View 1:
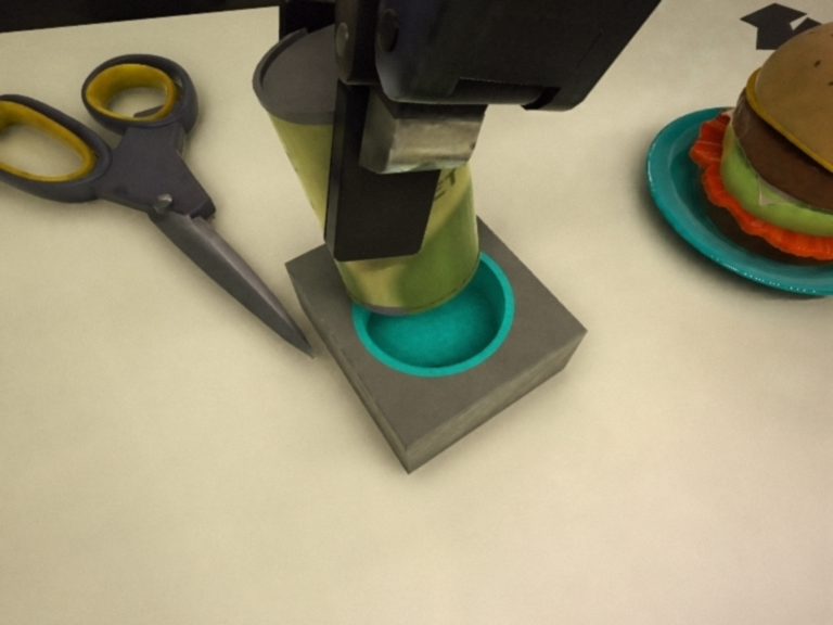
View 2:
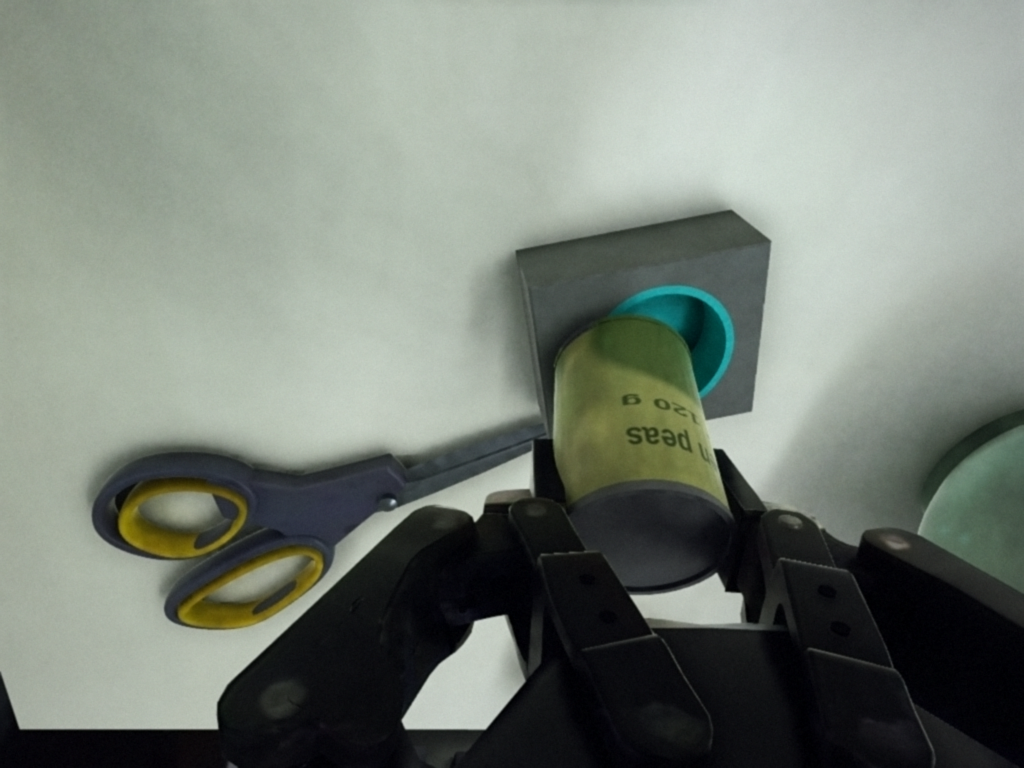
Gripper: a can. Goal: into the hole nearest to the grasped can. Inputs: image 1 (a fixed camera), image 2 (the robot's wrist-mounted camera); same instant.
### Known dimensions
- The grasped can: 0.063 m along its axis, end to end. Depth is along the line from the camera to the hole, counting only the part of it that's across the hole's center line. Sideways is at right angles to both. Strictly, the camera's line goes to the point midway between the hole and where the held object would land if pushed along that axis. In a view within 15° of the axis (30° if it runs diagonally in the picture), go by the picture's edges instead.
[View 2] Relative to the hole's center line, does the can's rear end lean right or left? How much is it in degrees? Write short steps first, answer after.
Leading end at (621, 372)
50 mm back along its center line: (640, 504)
If it were straight, that would be at (678, 486)
The difference has a component of 42.5 px left
At about 4.12 px/mm, that's 42.5 / 4.12 = 10.3 mm
Its rear end leans asin(10.3 / 50) = 12° that way, so its leading end points right
Final answer: 12 degrees left
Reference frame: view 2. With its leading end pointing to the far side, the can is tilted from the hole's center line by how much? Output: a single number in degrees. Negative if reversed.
-1
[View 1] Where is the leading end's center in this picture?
(410, 258)
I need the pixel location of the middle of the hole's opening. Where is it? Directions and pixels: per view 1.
(432, 301)
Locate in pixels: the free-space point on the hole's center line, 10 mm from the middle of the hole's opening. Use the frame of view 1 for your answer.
(433, 283)
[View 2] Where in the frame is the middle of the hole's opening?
(660, 356)
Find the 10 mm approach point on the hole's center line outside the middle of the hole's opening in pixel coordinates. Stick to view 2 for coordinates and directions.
(670, 374)
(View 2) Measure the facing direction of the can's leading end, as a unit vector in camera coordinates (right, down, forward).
[0.04, -0.67, 0.74]
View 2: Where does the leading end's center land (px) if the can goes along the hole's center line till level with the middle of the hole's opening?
(617, 362)
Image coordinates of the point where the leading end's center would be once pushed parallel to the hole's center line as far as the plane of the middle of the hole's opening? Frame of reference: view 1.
(410, 269)
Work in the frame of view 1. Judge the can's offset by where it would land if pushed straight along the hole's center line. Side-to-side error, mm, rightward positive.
-7.1 mm
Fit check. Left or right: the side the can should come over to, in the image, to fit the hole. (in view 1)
Right
